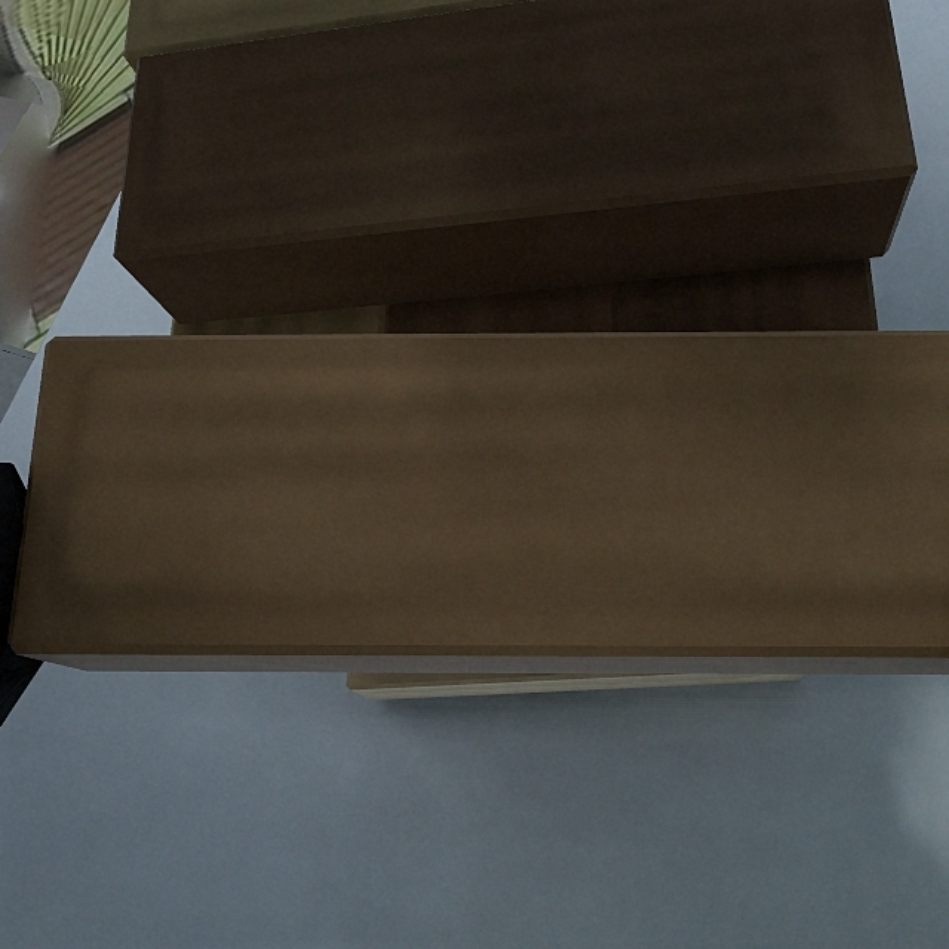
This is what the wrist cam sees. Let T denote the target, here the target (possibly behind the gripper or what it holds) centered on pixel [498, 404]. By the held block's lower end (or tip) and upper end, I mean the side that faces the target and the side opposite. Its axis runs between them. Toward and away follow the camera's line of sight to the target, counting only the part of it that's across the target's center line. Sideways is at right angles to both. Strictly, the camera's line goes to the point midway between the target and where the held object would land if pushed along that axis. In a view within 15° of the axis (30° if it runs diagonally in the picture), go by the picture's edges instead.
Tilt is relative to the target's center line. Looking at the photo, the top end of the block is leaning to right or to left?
right
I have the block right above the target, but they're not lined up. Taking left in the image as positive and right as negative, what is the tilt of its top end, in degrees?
-7°
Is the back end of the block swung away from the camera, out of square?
No
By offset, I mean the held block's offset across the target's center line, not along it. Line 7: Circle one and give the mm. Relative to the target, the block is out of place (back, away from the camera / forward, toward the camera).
Forward, toward the camera, 14.2 mm
